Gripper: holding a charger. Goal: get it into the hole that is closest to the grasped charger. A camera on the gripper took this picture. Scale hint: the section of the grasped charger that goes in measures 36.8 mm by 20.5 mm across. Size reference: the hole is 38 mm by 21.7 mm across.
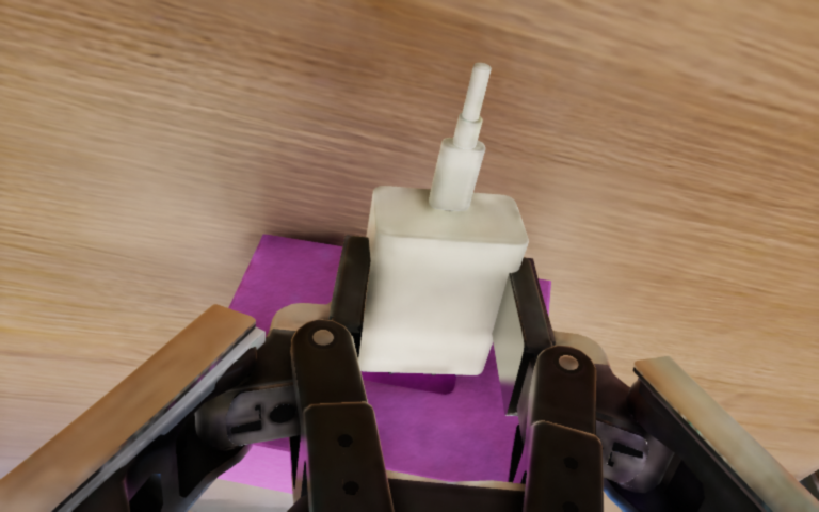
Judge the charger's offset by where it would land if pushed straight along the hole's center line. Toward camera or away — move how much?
6.7 mm away from the camera.
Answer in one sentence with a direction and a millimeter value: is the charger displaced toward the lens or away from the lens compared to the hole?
It is displaced 6.7 mm toward the lens.
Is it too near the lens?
Yes
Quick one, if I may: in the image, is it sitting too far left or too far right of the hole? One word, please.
right
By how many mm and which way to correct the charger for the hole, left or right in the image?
4.5 mm left
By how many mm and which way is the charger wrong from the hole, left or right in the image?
4.5 mm right
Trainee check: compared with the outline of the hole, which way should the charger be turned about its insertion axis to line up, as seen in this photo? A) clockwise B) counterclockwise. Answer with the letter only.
A
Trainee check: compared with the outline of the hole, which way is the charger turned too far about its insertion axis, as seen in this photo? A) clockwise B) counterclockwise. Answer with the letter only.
B
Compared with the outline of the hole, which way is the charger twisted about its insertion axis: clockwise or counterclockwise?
It's twisted counterclockwise.
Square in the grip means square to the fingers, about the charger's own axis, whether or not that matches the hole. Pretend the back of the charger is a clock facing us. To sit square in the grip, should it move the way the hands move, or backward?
It should move the way the hands move, 6.9°.
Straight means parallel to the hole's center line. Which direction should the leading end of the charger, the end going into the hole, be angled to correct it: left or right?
right
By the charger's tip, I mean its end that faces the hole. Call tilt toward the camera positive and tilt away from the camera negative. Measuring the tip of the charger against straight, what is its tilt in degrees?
+8.1°
